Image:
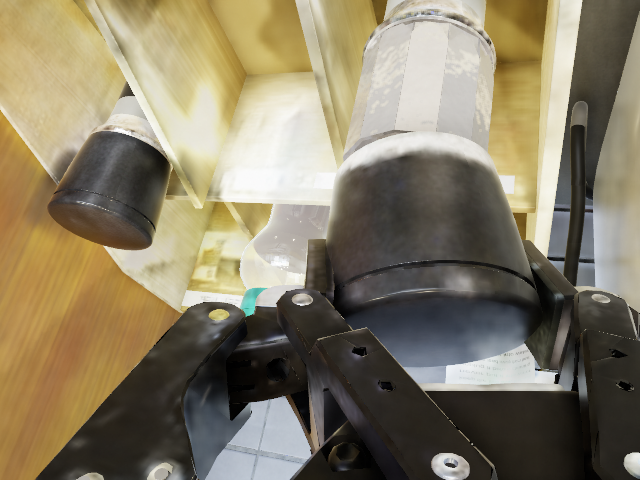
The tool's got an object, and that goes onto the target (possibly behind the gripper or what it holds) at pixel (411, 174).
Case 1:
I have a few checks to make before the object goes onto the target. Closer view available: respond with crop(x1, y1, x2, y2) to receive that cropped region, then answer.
crop(210, 0, 600, 390)
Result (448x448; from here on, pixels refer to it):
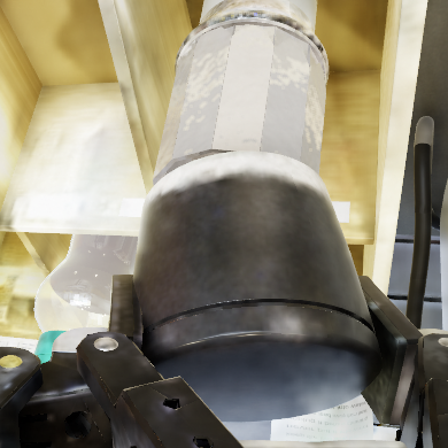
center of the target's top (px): (232, 200)
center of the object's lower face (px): (233, 209)
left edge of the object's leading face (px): (141, 211)
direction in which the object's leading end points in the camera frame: [0.01, -0.87, 0.48]
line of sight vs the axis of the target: 57°
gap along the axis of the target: 12 mm
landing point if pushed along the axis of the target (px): (238, 173)
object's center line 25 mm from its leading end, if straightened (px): (220, 290)
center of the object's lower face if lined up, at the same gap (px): (226, 233)
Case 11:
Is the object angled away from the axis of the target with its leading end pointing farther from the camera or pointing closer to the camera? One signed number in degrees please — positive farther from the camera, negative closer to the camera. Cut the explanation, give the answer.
3
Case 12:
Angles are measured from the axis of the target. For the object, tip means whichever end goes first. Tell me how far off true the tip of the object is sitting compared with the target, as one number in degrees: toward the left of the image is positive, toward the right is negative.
11°
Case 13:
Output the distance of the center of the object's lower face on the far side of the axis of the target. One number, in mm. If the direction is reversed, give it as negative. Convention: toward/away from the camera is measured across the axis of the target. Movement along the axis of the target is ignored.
-14
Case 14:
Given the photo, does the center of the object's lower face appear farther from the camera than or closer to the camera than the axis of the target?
closer
